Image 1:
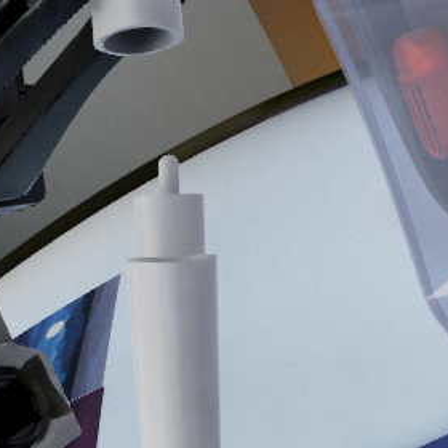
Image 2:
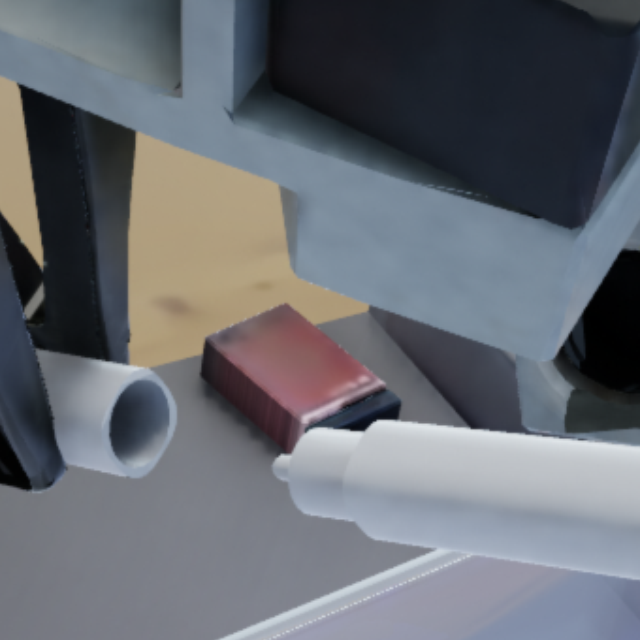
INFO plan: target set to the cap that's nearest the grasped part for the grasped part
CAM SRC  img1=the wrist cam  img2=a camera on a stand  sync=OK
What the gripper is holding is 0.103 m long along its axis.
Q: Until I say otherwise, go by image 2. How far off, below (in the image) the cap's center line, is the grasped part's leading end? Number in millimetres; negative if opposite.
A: 1.8
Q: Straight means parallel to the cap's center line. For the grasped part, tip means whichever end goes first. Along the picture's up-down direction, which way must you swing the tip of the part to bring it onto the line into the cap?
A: Upward
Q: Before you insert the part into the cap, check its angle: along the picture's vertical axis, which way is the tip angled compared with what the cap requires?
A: Down
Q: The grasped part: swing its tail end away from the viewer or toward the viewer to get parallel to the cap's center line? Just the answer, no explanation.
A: away
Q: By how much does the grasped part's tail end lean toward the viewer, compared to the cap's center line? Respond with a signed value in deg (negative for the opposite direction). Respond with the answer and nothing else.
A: 2
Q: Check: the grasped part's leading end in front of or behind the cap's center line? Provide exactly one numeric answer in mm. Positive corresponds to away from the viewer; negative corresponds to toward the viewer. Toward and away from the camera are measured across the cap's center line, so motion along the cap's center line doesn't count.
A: 2.7
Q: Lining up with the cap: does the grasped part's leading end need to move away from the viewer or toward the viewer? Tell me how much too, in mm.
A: toward, 2.7 mm
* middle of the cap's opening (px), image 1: [139, 41]
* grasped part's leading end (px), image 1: [168, 155]
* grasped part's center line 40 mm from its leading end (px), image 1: [179, 403]
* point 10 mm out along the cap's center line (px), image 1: [144, 97]
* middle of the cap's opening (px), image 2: [139, 423]
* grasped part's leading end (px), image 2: [275, 466]
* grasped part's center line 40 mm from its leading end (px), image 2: [561, 503]
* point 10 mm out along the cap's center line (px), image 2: [200, 435]
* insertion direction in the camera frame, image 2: [-0.74, -0.18, 0.65]
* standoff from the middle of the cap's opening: 20.0 mm
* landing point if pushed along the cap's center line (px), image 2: [150, 440]
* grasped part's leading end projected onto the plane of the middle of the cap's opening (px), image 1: [156, 35]
